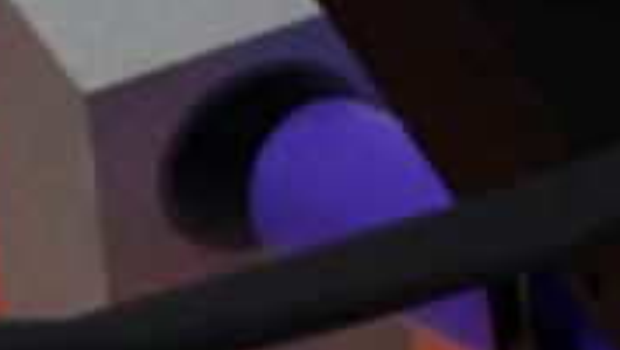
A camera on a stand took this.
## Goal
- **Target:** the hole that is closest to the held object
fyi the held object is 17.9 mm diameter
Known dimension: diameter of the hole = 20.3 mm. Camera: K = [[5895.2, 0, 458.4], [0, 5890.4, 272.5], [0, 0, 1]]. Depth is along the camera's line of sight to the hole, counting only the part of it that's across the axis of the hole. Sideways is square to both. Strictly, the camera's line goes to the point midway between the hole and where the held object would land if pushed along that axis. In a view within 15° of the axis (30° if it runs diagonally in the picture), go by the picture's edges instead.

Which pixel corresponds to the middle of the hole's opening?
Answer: (261, 156)

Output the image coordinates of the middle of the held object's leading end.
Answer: (318, 181)

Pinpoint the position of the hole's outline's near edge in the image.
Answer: (215, 98)

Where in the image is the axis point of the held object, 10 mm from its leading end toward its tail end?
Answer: (374, 207)

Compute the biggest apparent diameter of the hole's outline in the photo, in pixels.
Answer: 200 px

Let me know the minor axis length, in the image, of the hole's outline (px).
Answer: 145 px

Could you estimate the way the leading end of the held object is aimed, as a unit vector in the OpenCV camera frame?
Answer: [-0.58, -0.28, 0.77]

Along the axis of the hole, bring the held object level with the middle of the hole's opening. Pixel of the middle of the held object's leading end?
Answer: (306, 167)

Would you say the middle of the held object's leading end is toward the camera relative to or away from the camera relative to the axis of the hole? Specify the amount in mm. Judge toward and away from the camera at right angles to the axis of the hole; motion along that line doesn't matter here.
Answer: away, 5.1 mm

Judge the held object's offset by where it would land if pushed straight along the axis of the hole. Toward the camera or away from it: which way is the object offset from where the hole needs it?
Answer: Away

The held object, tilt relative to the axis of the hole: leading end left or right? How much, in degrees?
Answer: left, 16 deg

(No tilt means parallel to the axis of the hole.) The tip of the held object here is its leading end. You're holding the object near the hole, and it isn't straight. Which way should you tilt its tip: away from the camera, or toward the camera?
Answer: toward

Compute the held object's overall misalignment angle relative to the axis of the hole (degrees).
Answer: 18 deg
